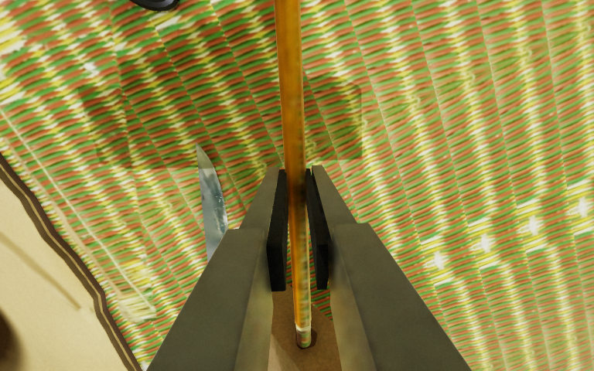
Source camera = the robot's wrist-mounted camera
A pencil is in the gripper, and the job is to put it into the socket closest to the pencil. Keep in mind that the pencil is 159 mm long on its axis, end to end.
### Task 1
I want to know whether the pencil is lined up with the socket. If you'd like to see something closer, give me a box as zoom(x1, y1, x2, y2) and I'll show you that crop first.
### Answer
zoom(240, 251, 360, 371)
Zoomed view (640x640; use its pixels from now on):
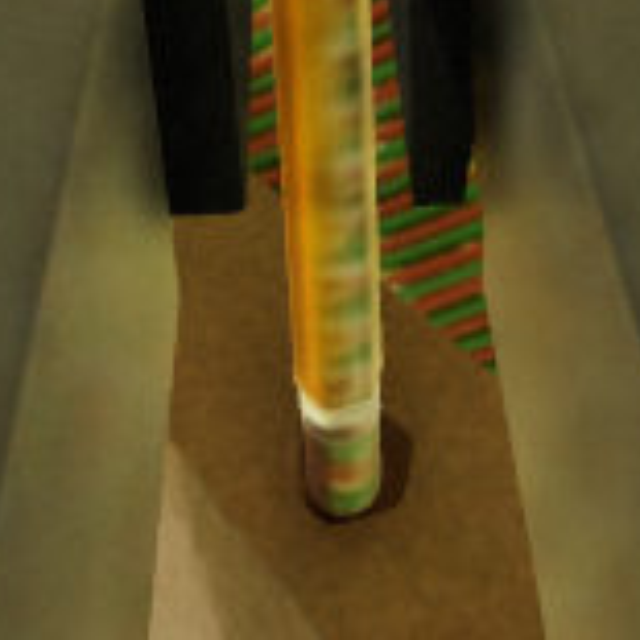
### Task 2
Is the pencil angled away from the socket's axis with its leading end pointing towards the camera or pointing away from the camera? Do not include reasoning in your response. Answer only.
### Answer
Away
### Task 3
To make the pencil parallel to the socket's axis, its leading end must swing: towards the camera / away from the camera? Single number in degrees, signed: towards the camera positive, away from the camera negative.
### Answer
5.6
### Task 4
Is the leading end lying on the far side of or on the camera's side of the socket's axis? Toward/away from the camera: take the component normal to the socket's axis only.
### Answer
Camera's side
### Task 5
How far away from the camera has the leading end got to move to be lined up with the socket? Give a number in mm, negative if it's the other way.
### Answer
4
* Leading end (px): (344, 485)
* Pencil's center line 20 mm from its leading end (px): (336, 319)
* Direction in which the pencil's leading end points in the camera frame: [0.05, 0.95, 0.30]
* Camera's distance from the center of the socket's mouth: 13.4 cm
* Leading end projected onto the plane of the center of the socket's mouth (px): (345, 500)
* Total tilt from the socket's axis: 5.6°
